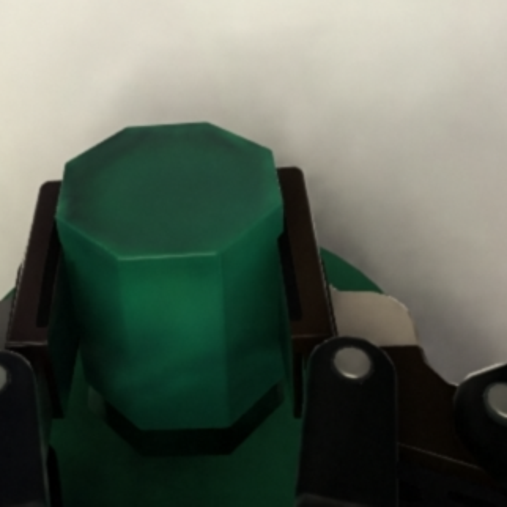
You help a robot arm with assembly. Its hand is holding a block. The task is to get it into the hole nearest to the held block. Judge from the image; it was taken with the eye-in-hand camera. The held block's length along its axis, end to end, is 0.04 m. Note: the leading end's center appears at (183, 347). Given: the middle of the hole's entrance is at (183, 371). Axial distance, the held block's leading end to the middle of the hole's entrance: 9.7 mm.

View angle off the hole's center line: 41°
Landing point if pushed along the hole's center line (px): (187, 382)

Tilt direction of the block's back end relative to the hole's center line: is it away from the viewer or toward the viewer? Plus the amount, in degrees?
1° away

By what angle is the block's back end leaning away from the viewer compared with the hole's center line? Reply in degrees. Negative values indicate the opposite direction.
1

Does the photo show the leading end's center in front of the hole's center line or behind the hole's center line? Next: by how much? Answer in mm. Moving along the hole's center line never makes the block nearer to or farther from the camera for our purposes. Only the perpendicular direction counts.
3.0 mm in front

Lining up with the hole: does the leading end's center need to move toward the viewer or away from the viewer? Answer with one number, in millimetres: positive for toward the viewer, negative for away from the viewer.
-3.0
